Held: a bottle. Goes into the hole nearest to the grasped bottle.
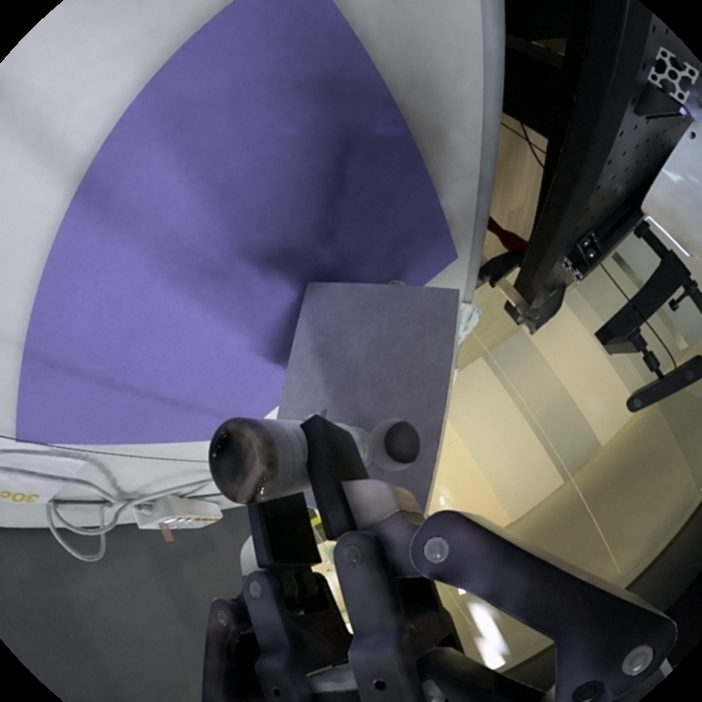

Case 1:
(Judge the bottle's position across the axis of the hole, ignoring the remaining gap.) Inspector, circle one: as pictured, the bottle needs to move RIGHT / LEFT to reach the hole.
Right

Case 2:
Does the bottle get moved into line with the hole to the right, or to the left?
right

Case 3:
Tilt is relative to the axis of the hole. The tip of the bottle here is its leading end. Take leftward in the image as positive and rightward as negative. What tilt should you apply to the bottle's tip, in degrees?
5°

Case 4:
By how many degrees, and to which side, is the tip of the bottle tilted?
5° to the right

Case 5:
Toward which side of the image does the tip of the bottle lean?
Right

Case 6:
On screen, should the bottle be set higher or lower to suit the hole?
higher

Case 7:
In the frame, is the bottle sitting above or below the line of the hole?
Below
